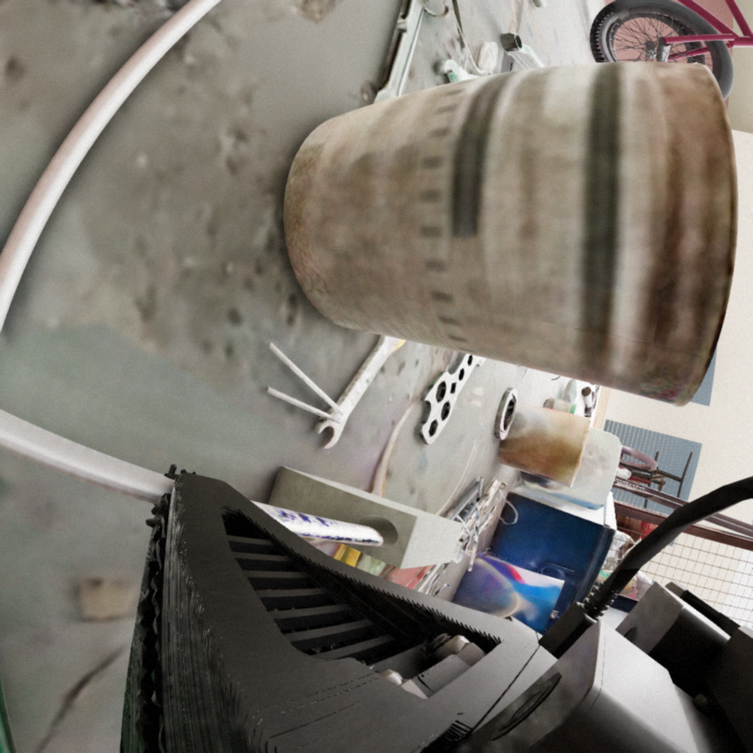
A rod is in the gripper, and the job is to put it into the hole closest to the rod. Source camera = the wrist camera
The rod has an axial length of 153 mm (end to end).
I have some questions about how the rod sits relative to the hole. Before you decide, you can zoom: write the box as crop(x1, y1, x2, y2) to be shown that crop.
crop(270, 440, 430, 600)
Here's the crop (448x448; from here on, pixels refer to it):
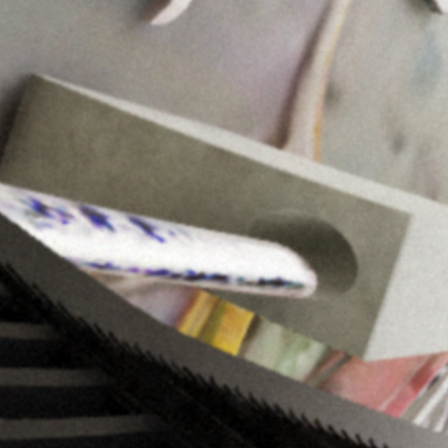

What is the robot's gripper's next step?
Tilt the rod's tail end 3° toward the bottom of the picture and 5° toward the viewer, pivoting on its leading end. Shift the rod 2.4 mm toward the top of the picture. Then slide it straight in.

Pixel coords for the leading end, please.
(282, 269)

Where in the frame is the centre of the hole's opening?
(301, 253)

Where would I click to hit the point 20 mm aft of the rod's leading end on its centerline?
(187, 254)

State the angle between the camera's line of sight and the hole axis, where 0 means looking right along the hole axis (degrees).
28

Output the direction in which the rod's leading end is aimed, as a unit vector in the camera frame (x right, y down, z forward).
[0.55, 0.41, 0.73]

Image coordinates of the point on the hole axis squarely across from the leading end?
(285, 252)

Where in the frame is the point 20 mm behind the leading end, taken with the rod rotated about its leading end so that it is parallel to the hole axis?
(199, 263)

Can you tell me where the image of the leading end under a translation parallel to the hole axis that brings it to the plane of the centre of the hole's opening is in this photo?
(298, 270)
